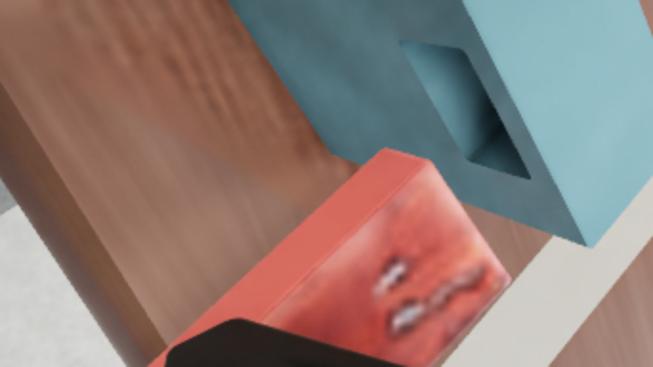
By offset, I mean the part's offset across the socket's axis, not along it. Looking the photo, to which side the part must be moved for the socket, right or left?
Left
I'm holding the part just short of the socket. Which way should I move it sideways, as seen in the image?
Left.
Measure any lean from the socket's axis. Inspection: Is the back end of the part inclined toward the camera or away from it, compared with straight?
The back end is inclined 3.2° away from the camera.
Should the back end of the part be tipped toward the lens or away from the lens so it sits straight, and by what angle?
Toward the lens, 3.2°
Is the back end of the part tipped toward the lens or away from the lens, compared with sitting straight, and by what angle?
Away from the lens, 3.2°
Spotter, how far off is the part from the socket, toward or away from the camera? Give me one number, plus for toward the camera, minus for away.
-4.7 mm
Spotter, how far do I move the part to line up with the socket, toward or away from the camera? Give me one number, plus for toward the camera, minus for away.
+4.7 mm
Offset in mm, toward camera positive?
-4.7 mm
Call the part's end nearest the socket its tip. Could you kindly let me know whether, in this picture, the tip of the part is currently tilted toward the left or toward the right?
The tip is tilted toward the right.
